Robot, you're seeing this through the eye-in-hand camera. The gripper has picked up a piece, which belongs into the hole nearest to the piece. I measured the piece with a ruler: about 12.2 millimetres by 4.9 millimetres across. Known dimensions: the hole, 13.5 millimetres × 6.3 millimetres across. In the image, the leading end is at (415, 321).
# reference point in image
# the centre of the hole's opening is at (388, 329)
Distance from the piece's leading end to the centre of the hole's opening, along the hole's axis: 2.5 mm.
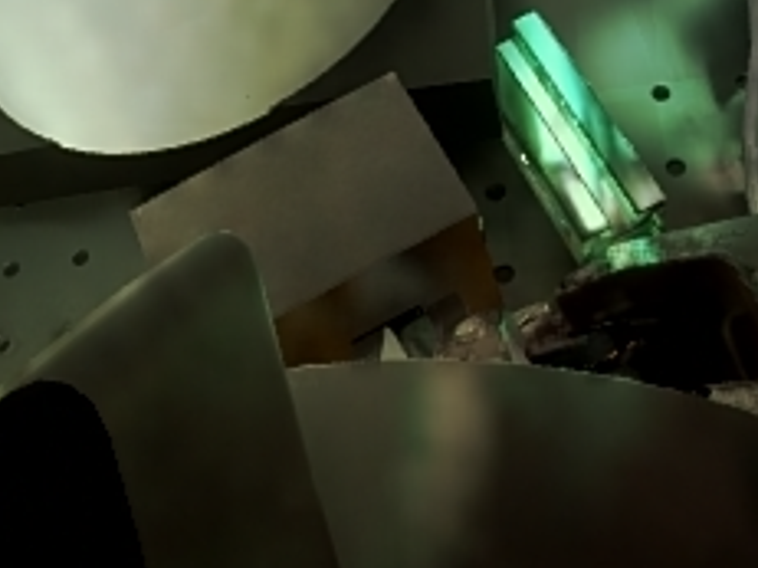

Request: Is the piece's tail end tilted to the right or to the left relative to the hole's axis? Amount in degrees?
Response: 0 degrees
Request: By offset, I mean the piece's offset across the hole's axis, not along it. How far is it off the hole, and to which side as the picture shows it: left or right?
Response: 5 mm to the right
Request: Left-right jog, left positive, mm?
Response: 5 mm
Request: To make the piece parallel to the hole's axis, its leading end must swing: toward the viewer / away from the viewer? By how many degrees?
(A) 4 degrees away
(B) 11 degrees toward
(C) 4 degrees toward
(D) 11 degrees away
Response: D
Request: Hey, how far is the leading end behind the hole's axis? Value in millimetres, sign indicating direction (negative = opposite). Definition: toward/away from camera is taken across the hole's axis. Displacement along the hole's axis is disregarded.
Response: -3
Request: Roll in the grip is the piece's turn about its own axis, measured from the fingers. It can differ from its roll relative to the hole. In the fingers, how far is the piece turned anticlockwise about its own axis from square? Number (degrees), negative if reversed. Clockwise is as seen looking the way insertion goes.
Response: -7
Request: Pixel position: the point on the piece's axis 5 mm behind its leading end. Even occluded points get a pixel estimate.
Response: (427, 344)
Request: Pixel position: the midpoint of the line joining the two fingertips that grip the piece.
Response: (437, 362)
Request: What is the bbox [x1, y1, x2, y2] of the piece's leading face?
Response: [388, 305, 441, 337]
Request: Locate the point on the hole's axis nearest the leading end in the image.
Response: (393, 340)
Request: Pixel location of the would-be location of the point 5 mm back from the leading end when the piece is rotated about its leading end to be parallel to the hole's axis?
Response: (426, 343)
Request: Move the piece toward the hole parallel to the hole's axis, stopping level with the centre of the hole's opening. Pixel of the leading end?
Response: (409, 310)
